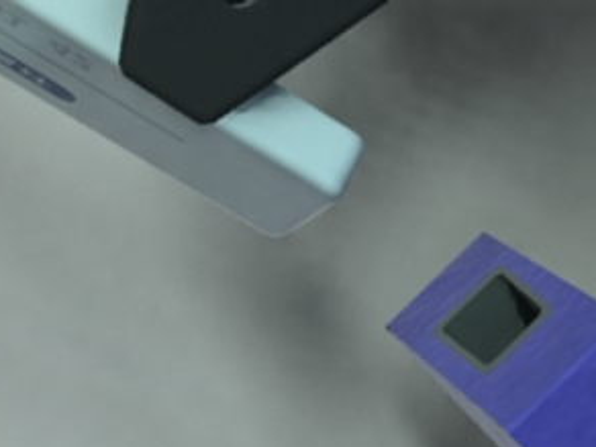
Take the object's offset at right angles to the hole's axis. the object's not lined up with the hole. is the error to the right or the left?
to the left

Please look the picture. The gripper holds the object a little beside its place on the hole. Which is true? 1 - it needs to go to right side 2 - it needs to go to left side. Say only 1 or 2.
1

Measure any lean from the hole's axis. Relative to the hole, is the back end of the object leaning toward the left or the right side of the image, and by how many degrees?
Toward the left side, 15 degrees

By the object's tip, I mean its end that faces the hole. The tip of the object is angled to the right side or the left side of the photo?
It is angled to the right side.

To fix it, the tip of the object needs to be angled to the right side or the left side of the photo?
It needs to be angled to the left side.
